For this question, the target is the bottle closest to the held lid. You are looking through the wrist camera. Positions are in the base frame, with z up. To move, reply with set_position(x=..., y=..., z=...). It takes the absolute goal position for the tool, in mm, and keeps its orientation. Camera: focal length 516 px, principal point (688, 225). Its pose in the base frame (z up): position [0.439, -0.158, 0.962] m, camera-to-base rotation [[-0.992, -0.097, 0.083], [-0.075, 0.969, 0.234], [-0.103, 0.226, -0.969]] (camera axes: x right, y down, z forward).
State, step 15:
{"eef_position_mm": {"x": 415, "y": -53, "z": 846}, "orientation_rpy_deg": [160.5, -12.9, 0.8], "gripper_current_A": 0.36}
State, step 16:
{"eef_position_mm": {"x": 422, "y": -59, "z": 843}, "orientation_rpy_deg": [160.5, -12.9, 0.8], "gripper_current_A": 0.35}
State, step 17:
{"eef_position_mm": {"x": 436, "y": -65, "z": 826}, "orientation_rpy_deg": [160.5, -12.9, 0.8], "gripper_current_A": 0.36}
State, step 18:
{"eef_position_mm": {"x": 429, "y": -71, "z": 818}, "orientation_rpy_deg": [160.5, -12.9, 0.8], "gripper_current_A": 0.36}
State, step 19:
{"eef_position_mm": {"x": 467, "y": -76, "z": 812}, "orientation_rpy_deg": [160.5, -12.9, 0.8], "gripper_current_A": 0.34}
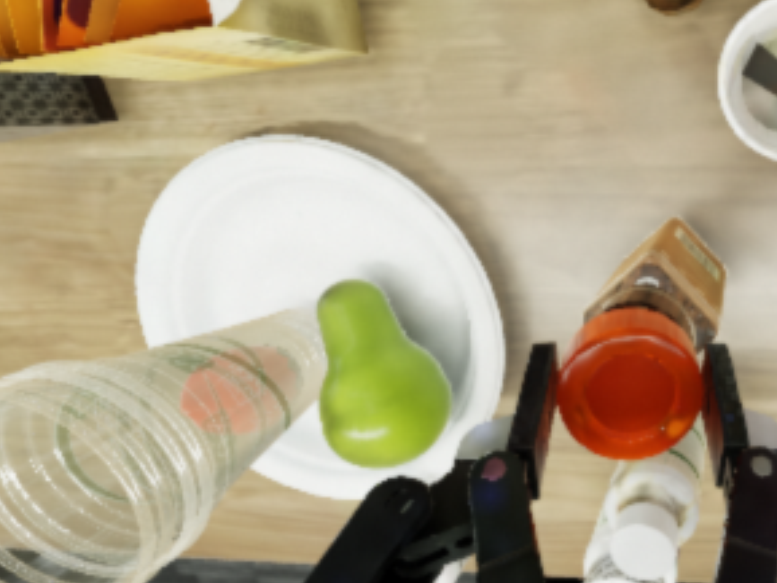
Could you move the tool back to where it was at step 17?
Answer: set_position(x=436, y=-65, z=826)
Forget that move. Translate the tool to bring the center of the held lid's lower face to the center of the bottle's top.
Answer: set_position(x=467, y=-77, z=799)
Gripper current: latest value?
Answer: 0.34 A
